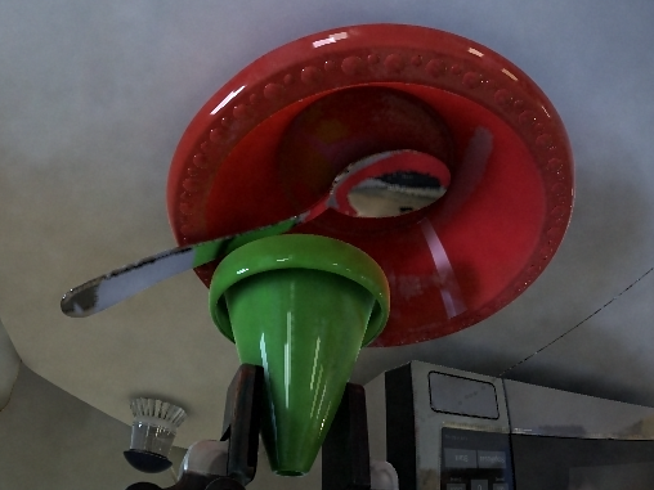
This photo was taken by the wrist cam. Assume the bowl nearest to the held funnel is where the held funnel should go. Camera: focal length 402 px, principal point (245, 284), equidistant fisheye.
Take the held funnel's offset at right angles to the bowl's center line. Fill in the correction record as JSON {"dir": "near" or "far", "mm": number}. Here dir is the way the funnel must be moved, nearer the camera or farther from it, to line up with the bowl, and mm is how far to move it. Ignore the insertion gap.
{"dir": "near", "mm": 22.8}
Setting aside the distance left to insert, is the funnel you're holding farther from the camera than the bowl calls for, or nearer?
Farther
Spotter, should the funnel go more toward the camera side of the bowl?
Yes
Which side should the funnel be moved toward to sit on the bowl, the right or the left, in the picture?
right
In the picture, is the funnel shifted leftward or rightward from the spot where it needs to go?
It's shifted leftward.
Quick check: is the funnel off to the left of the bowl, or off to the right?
It's off to the left.
